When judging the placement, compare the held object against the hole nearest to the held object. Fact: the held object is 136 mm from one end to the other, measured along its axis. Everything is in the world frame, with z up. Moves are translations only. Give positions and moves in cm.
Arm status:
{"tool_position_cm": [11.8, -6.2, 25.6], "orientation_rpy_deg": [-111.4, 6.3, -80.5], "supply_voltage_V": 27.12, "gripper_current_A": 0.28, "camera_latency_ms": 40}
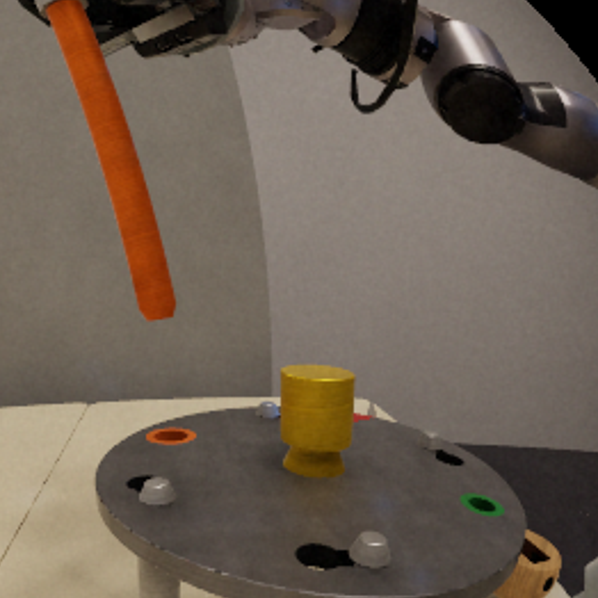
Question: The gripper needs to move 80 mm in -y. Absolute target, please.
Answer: [11.8, -14.2, 25.6]

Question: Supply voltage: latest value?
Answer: 27.12 V
